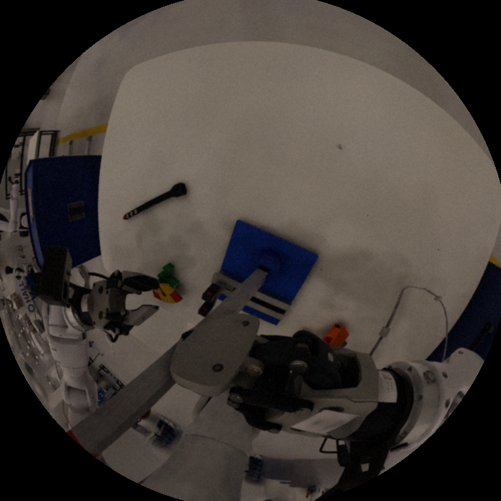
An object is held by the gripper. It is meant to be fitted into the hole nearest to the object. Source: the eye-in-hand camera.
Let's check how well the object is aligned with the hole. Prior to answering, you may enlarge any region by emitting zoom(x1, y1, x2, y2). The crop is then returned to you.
zoom(220, 210, 320, 310)
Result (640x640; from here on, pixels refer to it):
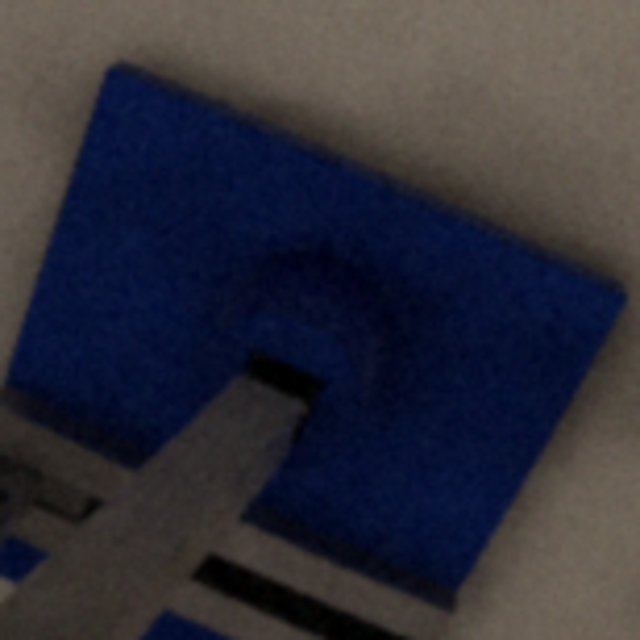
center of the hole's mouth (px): [273, 397]
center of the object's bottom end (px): [262, 417]
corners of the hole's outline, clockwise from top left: [253, 351], [322, 382], [293, 442], [226, 411]
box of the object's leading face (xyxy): [220, 372, 305, 461]
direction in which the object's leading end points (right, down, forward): [0.39, -0.25, 0.88]
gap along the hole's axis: 1.0 cm
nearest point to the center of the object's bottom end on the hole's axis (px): [264, 418]
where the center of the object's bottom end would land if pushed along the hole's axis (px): [271, 395]

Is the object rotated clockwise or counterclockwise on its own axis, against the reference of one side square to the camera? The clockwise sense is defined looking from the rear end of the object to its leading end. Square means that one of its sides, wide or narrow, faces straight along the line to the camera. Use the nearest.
counterclockwise
